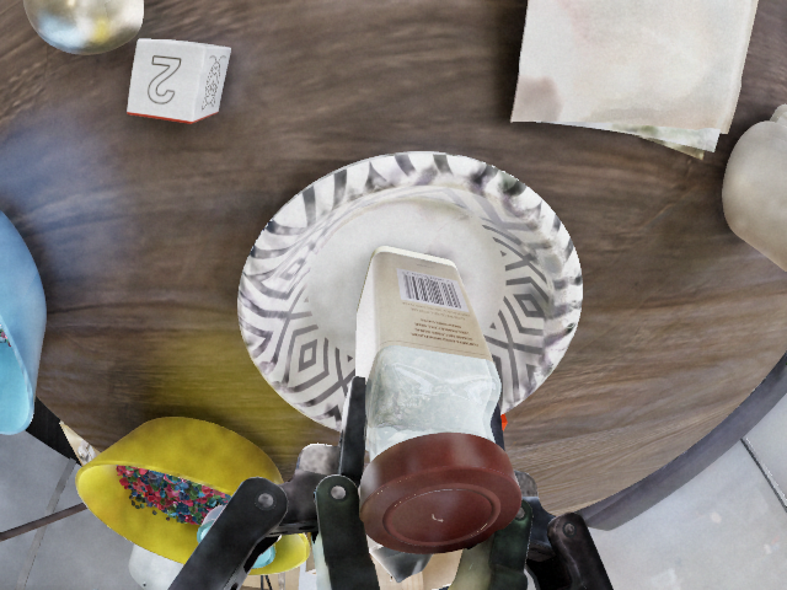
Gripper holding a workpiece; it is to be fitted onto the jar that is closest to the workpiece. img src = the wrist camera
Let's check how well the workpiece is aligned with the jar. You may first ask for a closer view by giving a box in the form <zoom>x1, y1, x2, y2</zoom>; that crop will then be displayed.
<zoom>310, 350, 540, 580</zoom>
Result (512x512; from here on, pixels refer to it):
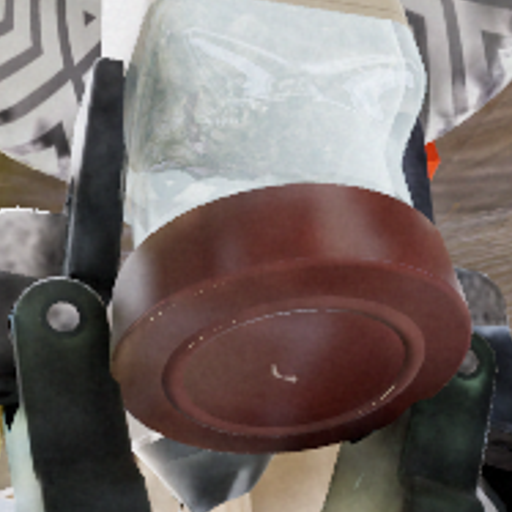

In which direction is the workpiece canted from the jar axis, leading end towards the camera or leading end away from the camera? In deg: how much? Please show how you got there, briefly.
Leading end at [282, 297]
10 mm back along its center line: [292, 359]
If it were straight, that would be at [293, 364]
The difference has a component of 4.1 px towards the camera
At about 3.35 px/mm, that's 4.1 / 3.35 = 1.2 mm
Its rear end leans asin(1.2 / 10) = 7° that way, so its leading end points away from the camera
Final answer: 7 degrees away

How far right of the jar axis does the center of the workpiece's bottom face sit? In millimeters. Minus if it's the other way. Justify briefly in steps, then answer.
Leading end at [282, 297], jar at [278, 259]
Gap along the axis ≈ 6.1 mm
Pushed straight on, it lands at [277, 260]
Its miss has a component of 1.0 px left
Scale that way ≈ 7.49 px/mm
Offset = 1.0 / 7.49 = 0.1 mm
Final answer: -0.1

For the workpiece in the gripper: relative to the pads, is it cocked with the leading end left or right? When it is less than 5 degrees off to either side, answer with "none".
none
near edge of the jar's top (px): [264, 174]
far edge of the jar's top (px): [288, 325]
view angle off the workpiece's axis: 53 degrees
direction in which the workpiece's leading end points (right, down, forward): [-0.04, -0.43, 0.90]
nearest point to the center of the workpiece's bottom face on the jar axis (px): [283, 297]
